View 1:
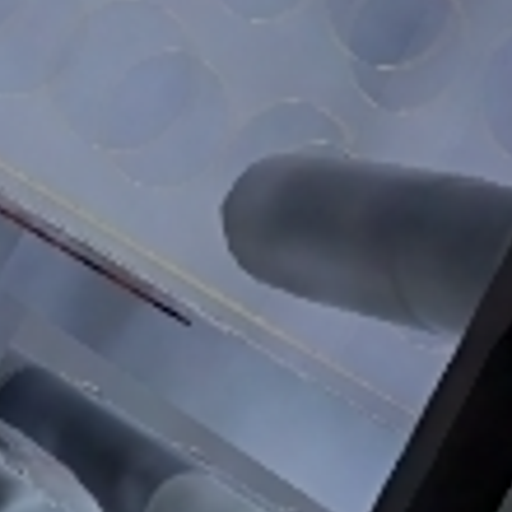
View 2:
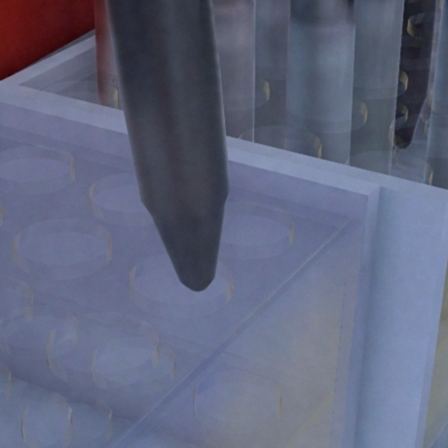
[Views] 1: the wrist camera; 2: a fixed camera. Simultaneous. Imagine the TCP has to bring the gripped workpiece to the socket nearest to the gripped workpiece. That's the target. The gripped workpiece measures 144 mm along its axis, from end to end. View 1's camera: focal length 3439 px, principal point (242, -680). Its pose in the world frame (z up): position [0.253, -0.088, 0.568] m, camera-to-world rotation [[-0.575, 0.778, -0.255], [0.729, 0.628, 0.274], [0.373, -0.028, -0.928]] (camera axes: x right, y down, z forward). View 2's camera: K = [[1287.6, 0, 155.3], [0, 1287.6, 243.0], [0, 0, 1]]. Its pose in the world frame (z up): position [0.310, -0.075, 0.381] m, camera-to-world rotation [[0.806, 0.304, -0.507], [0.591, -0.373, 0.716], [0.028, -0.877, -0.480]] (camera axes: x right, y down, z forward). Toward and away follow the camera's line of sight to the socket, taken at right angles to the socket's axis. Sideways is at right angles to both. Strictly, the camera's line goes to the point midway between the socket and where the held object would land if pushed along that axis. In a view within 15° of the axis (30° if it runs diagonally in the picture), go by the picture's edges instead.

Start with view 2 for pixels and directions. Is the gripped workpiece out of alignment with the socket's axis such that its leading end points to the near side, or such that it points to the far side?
Far side

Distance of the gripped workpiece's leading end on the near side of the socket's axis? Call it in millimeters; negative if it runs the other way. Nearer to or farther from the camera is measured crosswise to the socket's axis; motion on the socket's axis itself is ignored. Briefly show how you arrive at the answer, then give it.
View 2: leading end at (198, 285), socket at (181, 278)
View 1: leading end at (241, 210), socket at (292, 179)
Let g be the gap along the axis, d the offset away from view 2's camera, and s the offset to the right in view 2
s ≈ 2.1 mm
In view 2 it looks -0.8 mm out along the axis: 0.86 g + 0.5 d = -0.8
In view 1 it looks -2.6 mm out along the axis: 0.43 g + 0.82 d + 0.38 s = -2.6
Solving: g = 2.1 mm, d = -5.3 mm
Answer: 5.3

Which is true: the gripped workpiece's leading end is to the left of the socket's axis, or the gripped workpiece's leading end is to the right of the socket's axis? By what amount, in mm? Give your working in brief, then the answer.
Leading end at (198, 285), socket at (181, 278)
Gap along the axis ≈ 2.2 mm
Pushed straight in, it lands at (197, 301)
Its miss has a component of 17.7 px right
Scale that way ≈ 8.31 px/mm
Offset = 17.7 / 8.31 = 2.1 mm
Answer: 2.1 mm right
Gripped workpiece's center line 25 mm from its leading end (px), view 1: (326, 229)
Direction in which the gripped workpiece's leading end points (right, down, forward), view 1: [-0.26, 0.19, 0.95]
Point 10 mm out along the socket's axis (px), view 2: (184, 205)
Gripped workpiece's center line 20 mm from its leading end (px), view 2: (178, 140)
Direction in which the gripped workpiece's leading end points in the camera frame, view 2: [0.13, 0.80, 0.58]
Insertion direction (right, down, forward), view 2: [-0.03, 0.88, 0.48]
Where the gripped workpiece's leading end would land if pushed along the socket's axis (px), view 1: (231, 205)
